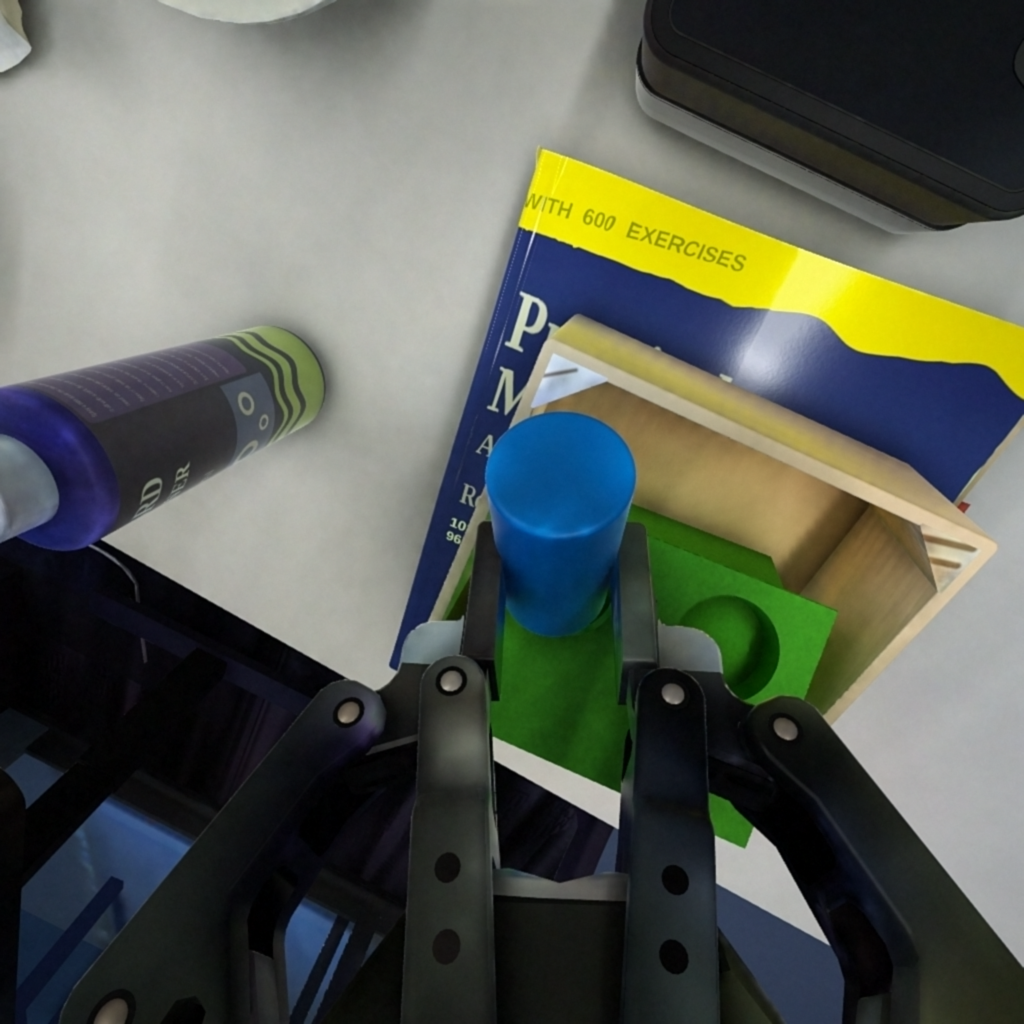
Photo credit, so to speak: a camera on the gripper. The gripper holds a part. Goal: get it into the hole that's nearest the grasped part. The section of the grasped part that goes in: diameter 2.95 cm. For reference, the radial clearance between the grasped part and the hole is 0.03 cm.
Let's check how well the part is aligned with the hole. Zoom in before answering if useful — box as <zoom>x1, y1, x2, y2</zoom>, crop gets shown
<zoom>340, 410, 810, 880</zoom>
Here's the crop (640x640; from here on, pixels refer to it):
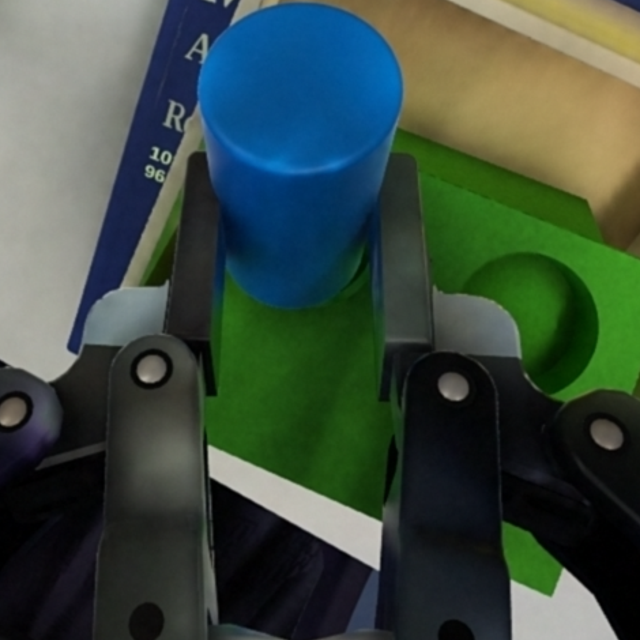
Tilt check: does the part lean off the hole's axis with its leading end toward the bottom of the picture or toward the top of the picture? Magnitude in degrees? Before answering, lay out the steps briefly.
Leading end at (291,240)
50 mm back along its center line: (297,113)
If it were straight, that would be at (290,264)
The difference has a component of 150.4 px toward the top of the picture
At about 6.79 px/mm, that's 150.4 / 6.79 = 22.2 mm
Its back end leans asin(22.2 / 50) = 26° that way, so its leading end points toward the bottom of the picture
Answer: Down, 26°
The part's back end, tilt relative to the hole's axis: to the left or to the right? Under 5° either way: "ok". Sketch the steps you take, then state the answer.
Leading end at (291,240)
50 mm back along its center line: (297,113)
If it were straight, that would be at (290,264)
The difference has a component of 7.6 px to the right
At about 6.8 px/mm, that's 7.6 / 6.8 = 1.1 mm
Its back end leans asin(1.1 / 50) = 1° that way, so its leading end points to the left
Answer: ok
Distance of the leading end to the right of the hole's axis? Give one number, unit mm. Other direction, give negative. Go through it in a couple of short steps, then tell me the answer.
Leading end at (291,240), hole at (311,236)
Gap along the axis ≈ 6.8 mm
Pushed straight in, it lands at (291,238)
Its miss has a component of 19.2 px to the left
Scale that way ≈ 4.7 px/mm
Offset = 19.2 / 4.7 = 4.1 mm
Answer: -4.1
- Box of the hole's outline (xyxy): [241, 165, 381, 307]
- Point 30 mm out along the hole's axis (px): (314,247)
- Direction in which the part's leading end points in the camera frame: [0.05, 0.49, 0.87]
